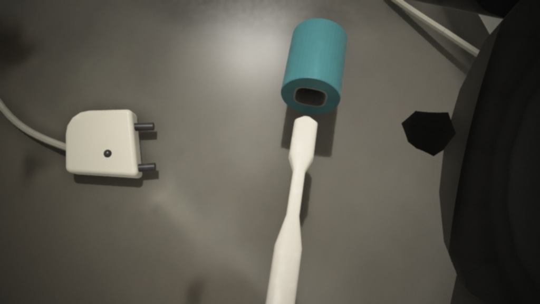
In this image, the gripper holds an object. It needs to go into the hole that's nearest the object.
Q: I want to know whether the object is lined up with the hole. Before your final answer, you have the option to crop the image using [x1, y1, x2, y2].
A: [250, 20, 400, 170]
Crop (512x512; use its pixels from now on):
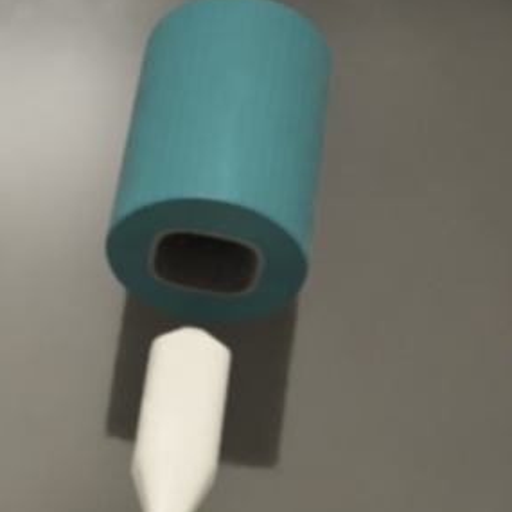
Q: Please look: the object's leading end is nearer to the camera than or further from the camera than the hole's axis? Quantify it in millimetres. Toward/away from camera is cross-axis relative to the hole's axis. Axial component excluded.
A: 5 mm further
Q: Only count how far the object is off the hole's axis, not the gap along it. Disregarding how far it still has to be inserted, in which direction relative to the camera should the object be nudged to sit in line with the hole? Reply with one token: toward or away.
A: toward
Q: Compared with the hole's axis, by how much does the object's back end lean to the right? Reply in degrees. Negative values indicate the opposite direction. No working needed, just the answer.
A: 1
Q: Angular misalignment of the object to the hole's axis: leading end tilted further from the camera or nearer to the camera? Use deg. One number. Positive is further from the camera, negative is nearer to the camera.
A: 3
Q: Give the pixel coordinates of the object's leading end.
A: [192, 336]
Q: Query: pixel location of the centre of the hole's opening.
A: [205, 263]
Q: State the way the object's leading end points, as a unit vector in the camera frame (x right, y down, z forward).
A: [0.16, -0.84, 0.52]
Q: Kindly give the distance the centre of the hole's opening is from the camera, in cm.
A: 22.7 cm
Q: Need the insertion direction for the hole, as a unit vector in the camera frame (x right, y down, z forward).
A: [0.17, -0.86, 0.48]
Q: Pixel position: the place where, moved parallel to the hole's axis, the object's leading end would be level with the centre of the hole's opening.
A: [201, 283]
